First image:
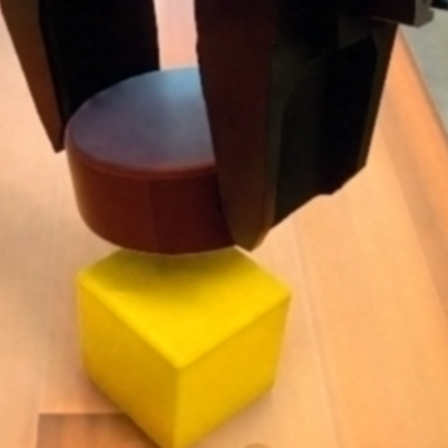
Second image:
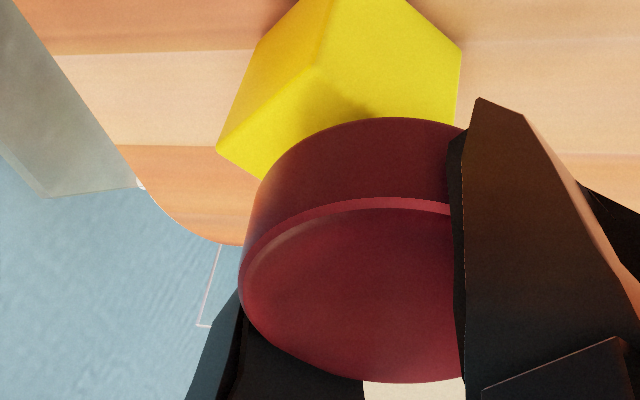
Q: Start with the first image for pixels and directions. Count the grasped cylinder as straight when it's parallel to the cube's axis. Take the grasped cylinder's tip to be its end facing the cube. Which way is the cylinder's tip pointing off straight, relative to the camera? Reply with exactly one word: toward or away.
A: toward
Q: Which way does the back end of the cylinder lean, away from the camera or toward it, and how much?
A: Away from the camera, 7 degrees.
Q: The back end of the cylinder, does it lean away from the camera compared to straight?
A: Yes
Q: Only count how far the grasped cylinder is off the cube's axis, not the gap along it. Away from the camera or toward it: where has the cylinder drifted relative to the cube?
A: Away from it
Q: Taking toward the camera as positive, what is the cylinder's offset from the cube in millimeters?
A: -13 mm
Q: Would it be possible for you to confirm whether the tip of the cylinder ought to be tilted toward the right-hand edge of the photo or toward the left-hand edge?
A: It ought to be tilted toward the left-hand edge.
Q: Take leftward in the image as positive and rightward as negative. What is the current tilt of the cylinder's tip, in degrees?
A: -8°
